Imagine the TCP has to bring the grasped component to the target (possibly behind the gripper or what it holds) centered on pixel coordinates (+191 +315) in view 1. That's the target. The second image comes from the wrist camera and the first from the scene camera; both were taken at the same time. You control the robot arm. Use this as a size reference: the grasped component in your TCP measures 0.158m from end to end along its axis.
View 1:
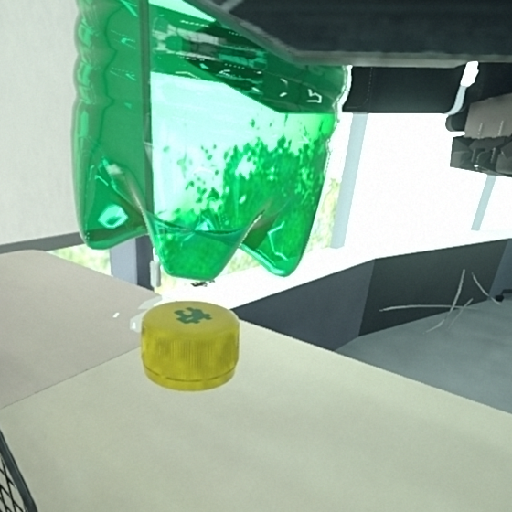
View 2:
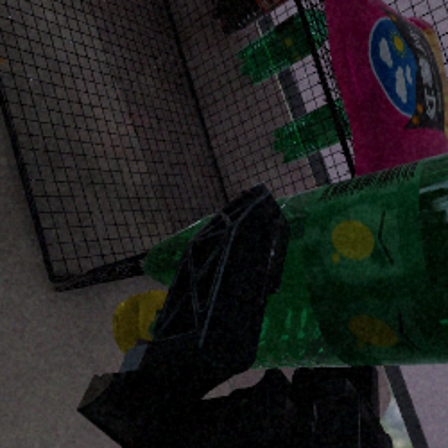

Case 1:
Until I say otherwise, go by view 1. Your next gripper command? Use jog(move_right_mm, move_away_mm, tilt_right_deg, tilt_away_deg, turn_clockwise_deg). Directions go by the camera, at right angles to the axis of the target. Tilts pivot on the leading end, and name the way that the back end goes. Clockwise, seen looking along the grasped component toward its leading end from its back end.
jog(0.2, 10.0, -6, -3, 0)
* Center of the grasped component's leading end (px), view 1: (191,254)
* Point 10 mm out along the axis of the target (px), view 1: (191,283)
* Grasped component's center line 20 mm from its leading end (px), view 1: (202,170)
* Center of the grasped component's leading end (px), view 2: (185,297)
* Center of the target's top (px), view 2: (164,321)
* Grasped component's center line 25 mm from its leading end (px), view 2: (235,290)
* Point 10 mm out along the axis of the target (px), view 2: (181,316)
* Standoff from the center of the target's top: 21.0 mm
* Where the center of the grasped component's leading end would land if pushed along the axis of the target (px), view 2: (148,308)
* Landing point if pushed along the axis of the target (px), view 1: (190,329)
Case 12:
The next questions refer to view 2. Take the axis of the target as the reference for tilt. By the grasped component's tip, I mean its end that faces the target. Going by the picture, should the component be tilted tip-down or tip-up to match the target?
tip-down
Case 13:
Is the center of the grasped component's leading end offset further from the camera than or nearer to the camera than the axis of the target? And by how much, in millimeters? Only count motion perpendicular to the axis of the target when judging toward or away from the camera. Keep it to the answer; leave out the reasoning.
7.2 mm nearer
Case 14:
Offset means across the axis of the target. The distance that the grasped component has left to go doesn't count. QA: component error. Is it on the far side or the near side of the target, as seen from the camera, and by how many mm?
Near side, 7.2 mm
